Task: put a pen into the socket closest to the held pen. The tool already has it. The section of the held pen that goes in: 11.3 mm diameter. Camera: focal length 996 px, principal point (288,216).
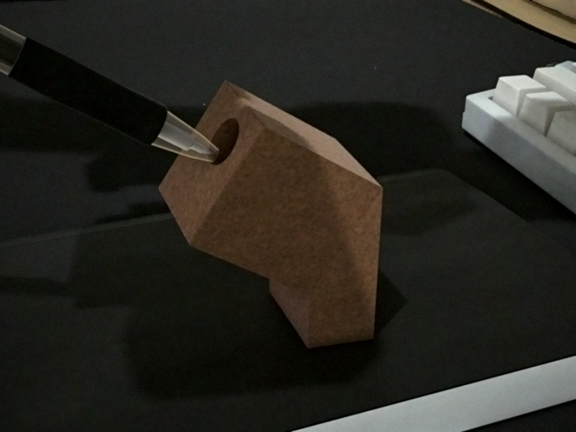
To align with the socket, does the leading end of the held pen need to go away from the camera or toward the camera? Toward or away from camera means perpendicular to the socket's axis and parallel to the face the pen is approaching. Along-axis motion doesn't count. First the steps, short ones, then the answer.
Leading end at (215,155), socket at (223,141)
Gap along the axis ≈ 1.4 mm
Pushed straight in, it lands at (219,157)
Its miss has a component of 3.7 px toward the camera
Scale that way ≈ 1.76 px/mm
Offset = 3.7 / 1.76 = 2.1 mm
=> away
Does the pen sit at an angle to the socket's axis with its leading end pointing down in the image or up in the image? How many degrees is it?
1 deg down
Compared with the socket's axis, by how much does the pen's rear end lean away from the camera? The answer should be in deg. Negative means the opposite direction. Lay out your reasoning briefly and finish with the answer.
If it were straight, the pen would be seen about 63° from end-on
It's seen about 73° from end-on
Its rear end leans 73 - 63 = 10° away from the camera, so its leading end points toward the camera
=> +10
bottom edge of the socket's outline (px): (212,164)
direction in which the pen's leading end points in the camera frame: [0.83, 0.41, 0.38]
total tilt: 10 deg
